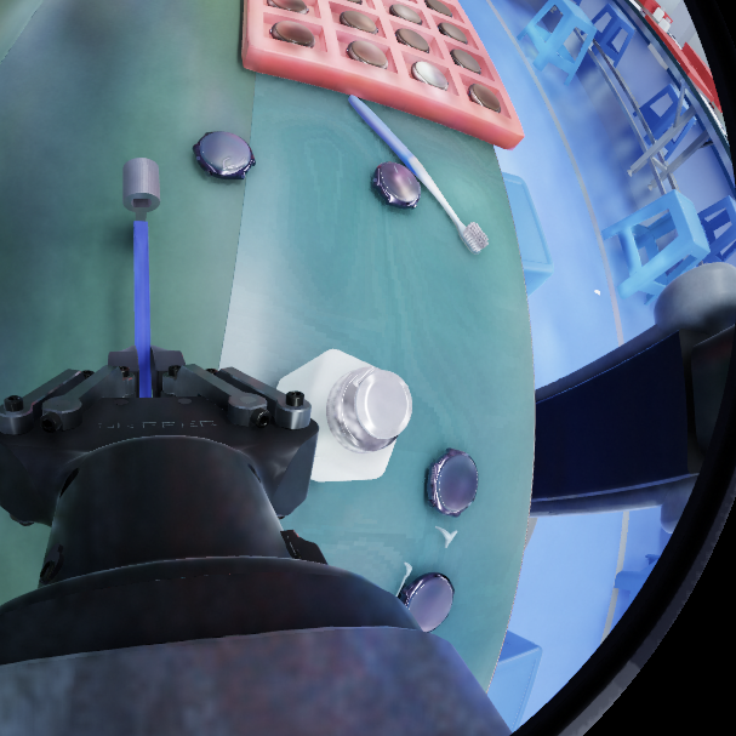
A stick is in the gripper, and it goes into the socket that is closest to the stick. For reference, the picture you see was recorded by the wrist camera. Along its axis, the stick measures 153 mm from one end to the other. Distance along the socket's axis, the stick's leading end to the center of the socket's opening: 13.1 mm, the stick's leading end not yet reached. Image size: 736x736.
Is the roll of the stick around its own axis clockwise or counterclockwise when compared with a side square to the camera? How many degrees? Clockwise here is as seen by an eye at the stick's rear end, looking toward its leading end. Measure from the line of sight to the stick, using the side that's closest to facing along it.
Unclear from this view: somewhere between 35.0 degrees clockwise and 2.0 degrees counterclockwise. I'd look again from closer, or from another side.
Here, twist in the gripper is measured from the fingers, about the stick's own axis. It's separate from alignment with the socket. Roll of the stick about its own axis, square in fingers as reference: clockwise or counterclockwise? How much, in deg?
Hard to tell from this view: somewhere between 25.0 degrees clockwise and 12.0 degrees counterclockwise. A closer look or another angle would help.
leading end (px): (140, 221)
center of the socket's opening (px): (141, 203)
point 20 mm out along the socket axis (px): (142, 232)
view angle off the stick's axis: 58.5 degrees
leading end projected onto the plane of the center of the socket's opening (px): (140, 202)
